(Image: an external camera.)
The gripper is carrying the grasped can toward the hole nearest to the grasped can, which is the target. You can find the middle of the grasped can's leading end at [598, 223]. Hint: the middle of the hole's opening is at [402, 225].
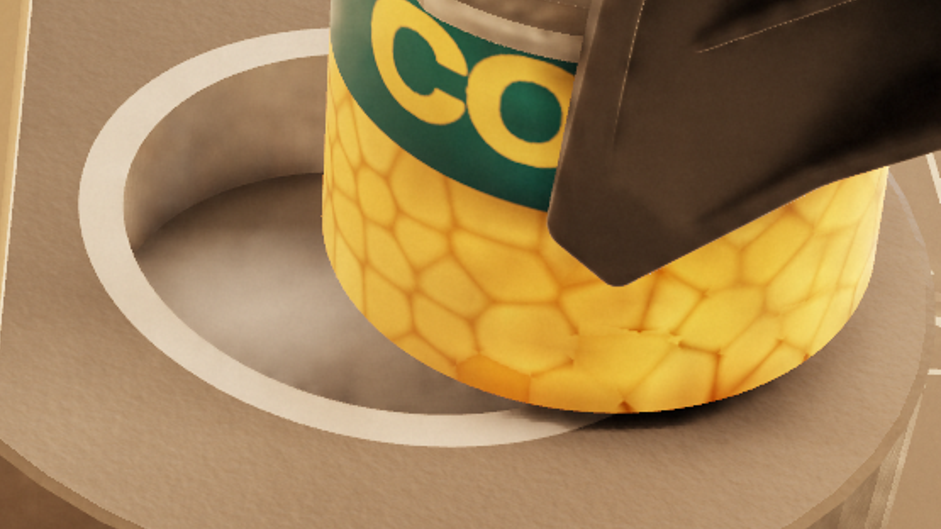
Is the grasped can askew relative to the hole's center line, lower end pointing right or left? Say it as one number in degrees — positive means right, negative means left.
5.3

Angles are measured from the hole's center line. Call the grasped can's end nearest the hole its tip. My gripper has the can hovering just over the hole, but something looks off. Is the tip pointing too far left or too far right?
Too far right.

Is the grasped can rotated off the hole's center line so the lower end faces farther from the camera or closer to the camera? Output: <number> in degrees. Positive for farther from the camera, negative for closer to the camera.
2.9

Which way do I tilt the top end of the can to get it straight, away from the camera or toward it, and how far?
Away from the camera, 2.9 degrees
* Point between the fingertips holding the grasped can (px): [543, 64]
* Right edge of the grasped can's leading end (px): [875, 254]
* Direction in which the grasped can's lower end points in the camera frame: [-0.01, 0.75, 0.66]
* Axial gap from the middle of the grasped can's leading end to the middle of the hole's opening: 4 mm
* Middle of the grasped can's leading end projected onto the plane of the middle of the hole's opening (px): [592, 251]
